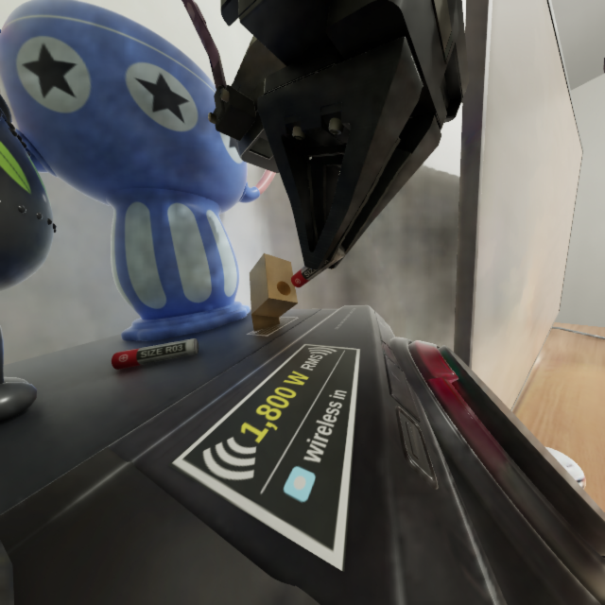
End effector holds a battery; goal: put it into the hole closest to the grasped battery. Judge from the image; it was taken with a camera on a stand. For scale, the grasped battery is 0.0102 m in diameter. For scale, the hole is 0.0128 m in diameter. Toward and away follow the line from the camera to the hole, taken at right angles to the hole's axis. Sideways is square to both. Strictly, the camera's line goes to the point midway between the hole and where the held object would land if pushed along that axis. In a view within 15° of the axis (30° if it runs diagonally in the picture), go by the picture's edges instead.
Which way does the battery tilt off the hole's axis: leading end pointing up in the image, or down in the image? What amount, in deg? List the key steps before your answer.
Leading end at (295, 282)
30 mm back along its center line: (322, 261)
If it were straight, that would be at (321, 259)
The difference has a component of 2.4 px down in the image
At about 1.58 px/mm, that's 2.4 / 1.58 = 1.5 mm
Its tail end leans asin(1.5 / 30) = 3° that way, so its leading end points up in the image
Answer: 3° up

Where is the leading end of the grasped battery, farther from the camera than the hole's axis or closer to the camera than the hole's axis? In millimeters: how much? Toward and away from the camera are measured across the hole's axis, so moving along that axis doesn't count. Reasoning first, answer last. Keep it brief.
Leading end at (295, 282), hole at (283, 288)
Gap along the axis ≈ 11.9 mm
Pushed straight in, it lands at (286, 290)
Its miss has a component of 0.9 px farther from the camera
Scale that way ≈ 0.89 px/mm
Offset = 0.9 / 0.89 = 1.0 mm
Answer: 1.0 mm farther
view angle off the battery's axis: 47°
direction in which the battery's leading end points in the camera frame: [-0.61, 0.37, 0.70]
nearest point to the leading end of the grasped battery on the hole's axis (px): (292, 280)
